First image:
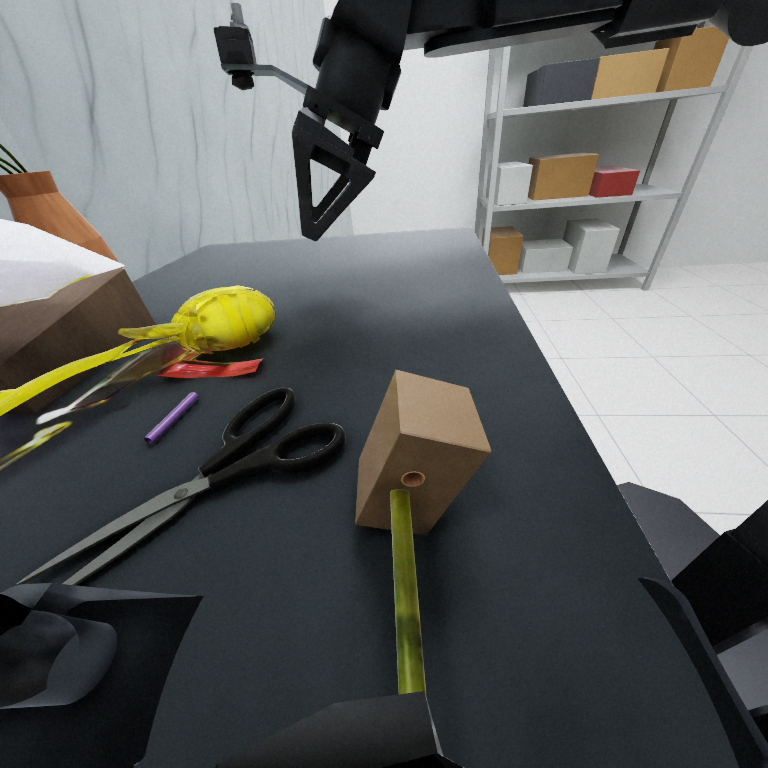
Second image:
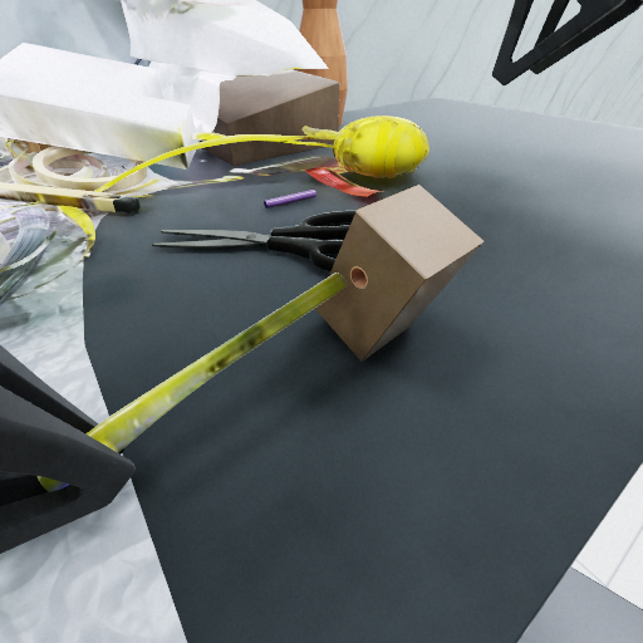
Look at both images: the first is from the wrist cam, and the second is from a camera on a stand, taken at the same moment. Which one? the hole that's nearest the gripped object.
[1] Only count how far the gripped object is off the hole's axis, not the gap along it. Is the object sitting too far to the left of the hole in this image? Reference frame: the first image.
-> Yes
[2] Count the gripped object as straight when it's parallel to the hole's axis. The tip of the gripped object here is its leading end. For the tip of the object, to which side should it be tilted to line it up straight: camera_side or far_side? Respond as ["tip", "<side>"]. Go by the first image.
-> ["tip", "far_side"]
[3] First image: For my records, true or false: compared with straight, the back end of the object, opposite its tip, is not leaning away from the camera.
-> False
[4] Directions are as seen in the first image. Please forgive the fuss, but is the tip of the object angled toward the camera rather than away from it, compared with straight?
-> Yes
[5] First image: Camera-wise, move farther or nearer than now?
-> Nearer
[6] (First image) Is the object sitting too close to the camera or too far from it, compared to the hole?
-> Too far
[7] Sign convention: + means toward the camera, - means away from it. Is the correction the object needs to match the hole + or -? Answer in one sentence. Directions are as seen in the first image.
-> The correction is +.
